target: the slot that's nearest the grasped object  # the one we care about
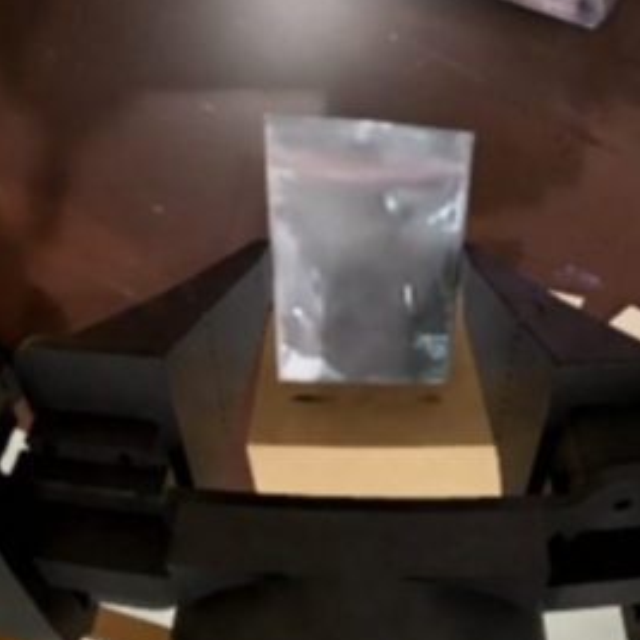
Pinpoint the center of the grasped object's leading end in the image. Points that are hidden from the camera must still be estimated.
(362, 383)

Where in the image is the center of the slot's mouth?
(365, 399)

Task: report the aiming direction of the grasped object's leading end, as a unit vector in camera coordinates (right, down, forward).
[-0.01, 0.92, 0.40]

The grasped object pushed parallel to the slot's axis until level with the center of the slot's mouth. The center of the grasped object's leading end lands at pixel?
(364, 439)

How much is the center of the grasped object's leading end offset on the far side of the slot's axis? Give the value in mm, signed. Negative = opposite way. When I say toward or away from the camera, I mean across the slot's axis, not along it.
-16

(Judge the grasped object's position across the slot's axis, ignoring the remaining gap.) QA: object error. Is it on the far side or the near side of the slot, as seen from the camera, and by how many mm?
Near side, 16 mm

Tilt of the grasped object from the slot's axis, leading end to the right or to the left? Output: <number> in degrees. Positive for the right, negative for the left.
-1

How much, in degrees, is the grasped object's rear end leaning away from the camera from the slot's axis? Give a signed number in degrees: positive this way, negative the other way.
8

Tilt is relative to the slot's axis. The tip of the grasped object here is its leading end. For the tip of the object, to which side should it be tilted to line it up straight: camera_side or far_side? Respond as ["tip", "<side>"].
["tip", "far_side"]
